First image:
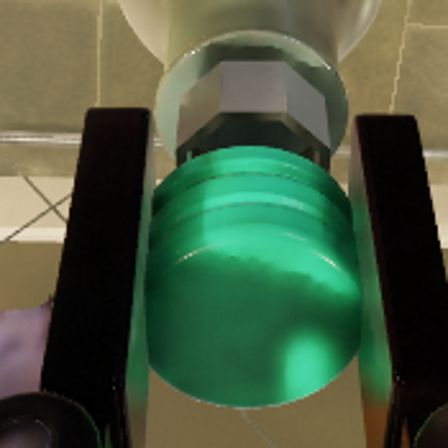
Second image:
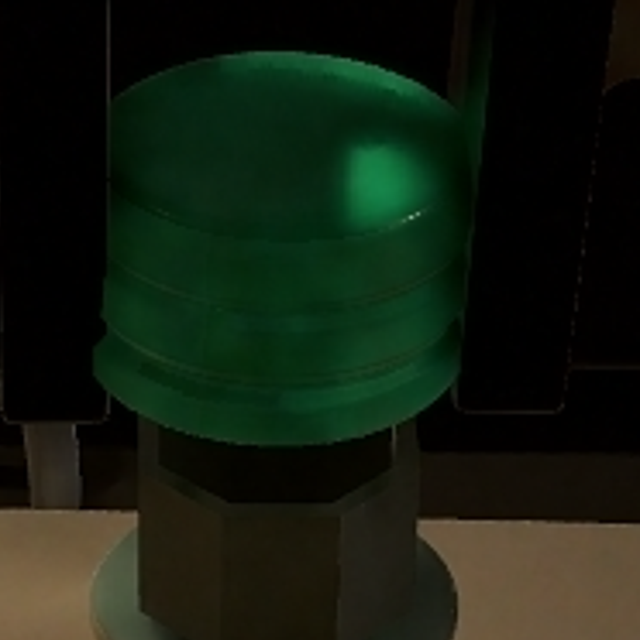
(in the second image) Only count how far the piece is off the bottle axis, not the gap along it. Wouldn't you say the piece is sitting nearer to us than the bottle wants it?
Yes
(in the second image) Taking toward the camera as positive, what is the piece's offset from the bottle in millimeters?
1.7 mm
